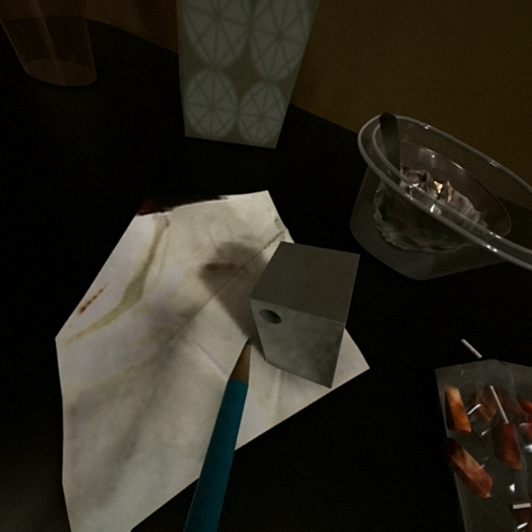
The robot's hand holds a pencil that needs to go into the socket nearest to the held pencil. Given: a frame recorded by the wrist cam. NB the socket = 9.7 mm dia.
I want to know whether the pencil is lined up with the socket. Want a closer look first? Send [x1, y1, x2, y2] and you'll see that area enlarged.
[190, 310, 310, 430]
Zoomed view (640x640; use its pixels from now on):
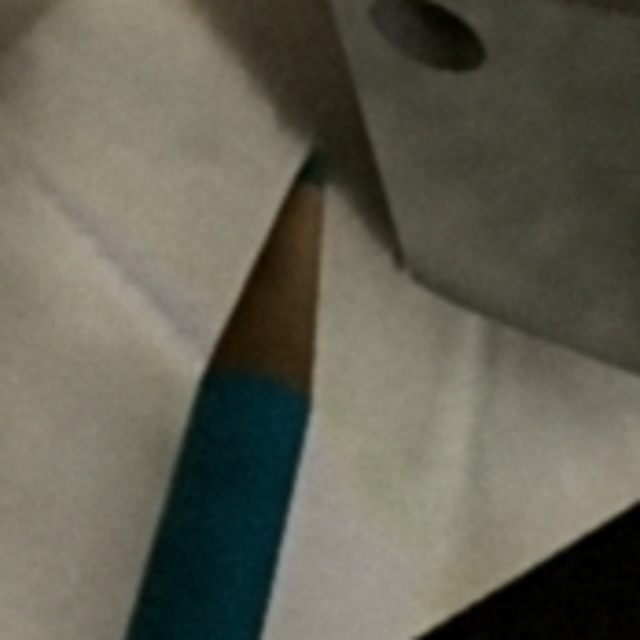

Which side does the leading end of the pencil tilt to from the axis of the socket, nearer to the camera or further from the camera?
Further

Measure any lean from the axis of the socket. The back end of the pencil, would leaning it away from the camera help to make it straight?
Yes

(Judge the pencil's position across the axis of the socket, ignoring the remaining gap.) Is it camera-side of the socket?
No.

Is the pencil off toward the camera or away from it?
away

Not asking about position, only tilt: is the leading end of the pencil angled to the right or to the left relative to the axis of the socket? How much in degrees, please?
Left, 11 degrees

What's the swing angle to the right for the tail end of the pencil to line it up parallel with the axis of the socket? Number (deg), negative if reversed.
-11

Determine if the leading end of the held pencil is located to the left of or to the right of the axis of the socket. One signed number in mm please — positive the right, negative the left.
-4.0

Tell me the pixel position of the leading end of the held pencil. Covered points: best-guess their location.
(325, 120)

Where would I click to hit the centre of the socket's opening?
(426, 34)

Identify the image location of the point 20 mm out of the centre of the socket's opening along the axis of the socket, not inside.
(312, 278)

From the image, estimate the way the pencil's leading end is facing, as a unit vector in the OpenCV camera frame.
[0.17, -0.63, 0.76]

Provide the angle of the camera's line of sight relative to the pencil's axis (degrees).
57 degrees

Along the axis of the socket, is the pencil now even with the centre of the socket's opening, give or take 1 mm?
No

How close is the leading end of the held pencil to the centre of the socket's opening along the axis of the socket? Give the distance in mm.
9.3 mm
